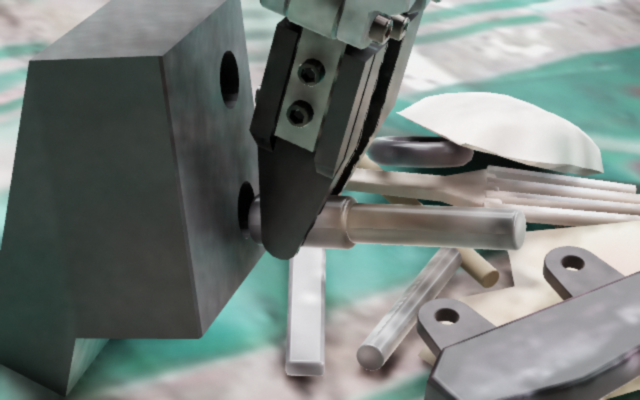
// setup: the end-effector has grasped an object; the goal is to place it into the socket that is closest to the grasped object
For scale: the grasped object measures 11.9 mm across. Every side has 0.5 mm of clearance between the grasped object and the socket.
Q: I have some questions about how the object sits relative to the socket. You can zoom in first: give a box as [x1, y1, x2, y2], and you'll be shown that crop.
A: [210, 60, 440, 290]
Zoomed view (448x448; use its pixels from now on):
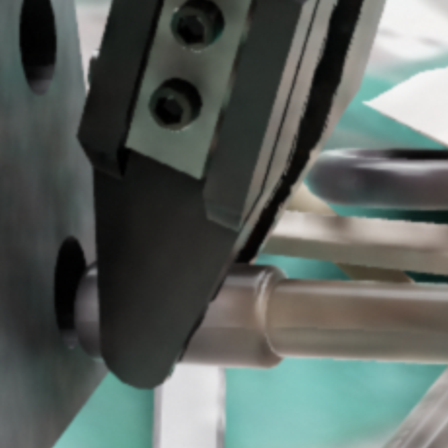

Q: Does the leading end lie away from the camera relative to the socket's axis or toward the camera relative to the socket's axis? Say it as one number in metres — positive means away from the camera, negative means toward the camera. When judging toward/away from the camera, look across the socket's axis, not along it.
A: +0.0010

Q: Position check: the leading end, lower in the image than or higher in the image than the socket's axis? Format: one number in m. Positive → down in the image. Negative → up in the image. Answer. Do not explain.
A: +0.0020

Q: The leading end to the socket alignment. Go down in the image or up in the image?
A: Up

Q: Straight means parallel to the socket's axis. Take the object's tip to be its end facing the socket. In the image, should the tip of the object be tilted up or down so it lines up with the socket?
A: down

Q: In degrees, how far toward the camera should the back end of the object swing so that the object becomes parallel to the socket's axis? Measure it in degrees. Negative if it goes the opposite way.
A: -7.1

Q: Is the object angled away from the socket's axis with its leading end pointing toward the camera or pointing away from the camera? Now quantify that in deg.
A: Away, 7.1°
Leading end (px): (92, 309)
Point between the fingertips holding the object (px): (149, 366)
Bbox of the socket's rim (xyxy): [53, 236, 89, 347]
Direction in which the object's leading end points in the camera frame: [-0.92, -0.04, 0.39]
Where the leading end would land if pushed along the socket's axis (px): (74, 309)
